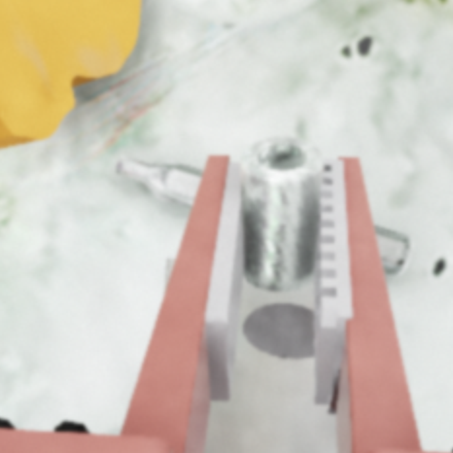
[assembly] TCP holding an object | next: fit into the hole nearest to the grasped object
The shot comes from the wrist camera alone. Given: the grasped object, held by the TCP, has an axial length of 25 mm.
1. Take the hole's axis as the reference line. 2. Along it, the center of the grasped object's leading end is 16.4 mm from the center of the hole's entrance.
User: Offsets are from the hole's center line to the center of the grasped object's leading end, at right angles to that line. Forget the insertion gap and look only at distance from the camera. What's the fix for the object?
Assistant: Move it away from the camera.
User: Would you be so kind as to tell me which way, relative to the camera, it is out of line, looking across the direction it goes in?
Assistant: Toward the camera
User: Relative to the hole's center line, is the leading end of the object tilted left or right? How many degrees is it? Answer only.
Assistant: Right, 5 degrees
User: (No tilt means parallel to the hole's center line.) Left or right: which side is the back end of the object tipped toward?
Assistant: Left
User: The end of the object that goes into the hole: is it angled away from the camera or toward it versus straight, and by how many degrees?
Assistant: Away from the camera, 8°
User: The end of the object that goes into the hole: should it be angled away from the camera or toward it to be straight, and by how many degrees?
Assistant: Toward the camera, 8°
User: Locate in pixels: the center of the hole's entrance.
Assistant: [288, 331]
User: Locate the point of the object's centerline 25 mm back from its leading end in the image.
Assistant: [281, 157]
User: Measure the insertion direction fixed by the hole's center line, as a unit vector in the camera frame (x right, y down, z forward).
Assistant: [-0.06, 0.79, 0.61]
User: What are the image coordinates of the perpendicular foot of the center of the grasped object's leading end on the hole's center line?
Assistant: [298, 265]
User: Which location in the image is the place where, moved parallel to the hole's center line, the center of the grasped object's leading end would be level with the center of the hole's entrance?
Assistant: [270, 337]
